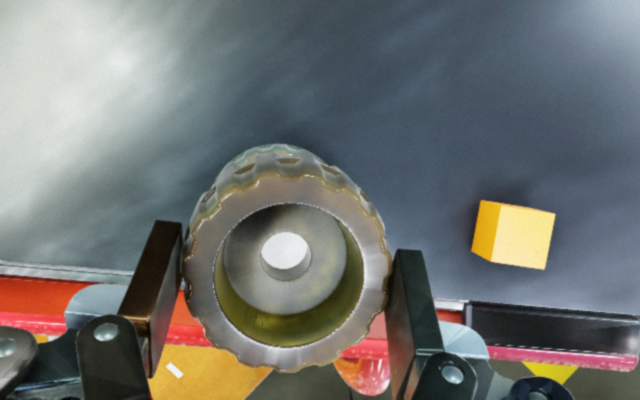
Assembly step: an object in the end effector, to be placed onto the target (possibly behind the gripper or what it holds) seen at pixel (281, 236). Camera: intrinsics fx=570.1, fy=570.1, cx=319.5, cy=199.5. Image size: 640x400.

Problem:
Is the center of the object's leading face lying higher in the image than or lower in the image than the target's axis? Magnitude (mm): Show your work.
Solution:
Leading end at [283, 245], target at [281, 236]
Gap along the axis ≈ 3.2 mm
Pushed straight on, it lands at [283, 243]
Its miss has a component of 7.1 px toward the bottom of the picture
Scale that way ≈ 2.98 px/mm
Offset = 7.1 / 2.98 = 2.4 mm
Final answer: 2.4 mm lower
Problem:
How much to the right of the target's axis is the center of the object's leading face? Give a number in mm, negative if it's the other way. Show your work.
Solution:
Leading end at [283, 245], target at [281, 236]
Gap along the axis ≈ 3.2 mm
Pushed straight on, it lands at [283, 243]
Its miss has a component of 1.9 px to the right
Scale that way ≈ 3.02 px/mm
Offset = 1.9 / 3.02 = 0.6 mm
Final answer: 0.6
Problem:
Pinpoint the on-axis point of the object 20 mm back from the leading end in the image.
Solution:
[287, 264]
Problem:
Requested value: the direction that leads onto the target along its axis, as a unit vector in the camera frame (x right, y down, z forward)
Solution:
[-0.12, -0.12, 0.99]
